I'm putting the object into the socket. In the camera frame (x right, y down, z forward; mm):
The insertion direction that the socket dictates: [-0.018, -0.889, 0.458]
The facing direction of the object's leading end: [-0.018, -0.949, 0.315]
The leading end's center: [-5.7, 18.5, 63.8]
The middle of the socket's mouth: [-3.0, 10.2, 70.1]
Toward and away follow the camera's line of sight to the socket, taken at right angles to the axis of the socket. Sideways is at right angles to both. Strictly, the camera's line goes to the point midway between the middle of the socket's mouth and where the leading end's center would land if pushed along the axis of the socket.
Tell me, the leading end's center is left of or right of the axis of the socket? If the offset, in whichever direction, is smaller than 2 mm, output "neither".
Left

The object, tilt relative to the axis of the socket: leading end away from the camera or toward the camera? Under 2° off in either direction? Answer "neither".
Toward

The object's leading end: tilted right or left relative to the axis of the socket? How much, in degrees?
1° left

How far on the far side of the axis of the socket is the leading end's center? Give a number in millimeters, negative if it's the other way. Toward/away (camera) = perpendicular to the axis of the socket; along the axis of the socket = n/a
-2
